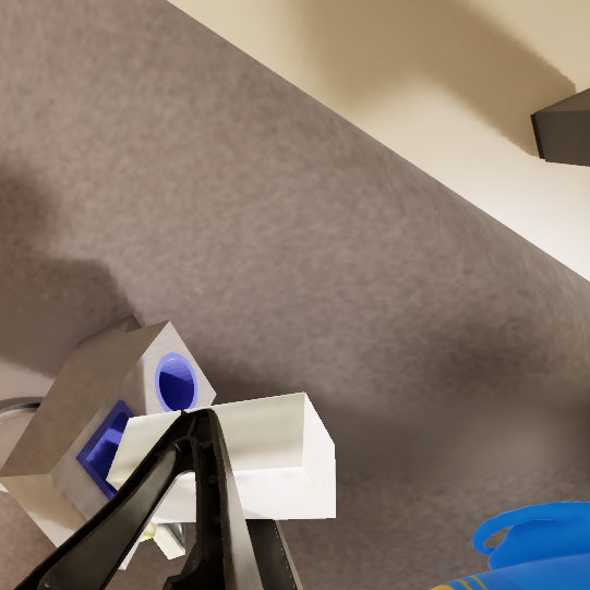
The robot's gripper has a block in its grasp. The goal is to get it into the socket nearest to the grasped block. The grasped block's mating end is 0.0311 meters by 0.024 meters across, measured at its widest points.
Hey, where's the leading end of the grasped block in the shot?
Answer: [141, 468]
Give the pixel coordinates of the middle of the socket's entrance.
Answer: [127, 462]
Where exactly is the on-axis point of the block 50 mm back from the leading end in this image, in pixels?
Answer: [271, 461]
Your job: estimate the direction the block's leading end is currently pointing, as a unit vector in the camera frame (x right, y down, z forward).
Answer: [-0.87, 0.23, 0.44]
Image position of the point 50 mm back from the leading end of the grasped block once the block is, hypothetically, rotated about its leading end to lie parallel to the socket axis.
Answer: [260, 461]
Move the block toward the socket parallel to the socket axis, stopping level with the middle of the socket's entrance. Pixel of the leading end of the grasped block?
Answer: [118, 470]
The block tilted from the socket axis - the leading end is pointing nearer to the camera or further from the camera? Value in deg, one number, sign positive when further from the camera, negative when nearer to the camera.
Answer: -8.8
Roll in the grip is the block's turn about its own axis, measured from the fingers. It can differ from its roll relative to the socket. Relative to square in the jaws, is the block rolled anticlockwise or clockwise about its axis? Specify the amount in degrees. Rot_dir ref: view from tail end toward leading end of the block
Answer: anticlockwise, 6.0°
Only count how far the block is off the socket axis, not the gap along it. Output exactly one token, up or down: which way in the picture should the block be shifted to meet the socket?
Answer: up
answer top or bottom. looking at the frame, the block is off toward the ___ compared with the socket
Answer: bottom
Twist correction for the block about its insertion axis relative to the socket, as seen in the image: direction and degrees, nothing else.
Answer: clockwise 12.9°
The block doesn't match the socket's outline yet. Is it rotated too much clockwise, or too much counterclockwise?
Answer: It's rotated too much counterclockwise.
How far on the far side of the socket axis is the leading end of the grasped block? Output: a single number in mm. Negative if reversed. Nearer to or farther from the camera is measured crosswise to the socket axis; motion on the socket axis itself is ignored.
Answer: -4.8
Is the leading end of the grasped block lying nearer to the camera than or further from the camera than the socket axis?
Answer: nearer
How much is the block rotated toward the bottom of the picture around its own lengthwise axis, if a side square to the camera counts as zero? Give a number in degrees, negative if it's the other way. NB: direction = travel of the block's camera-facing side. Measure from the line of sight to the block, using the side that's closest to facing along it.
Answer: -30.4
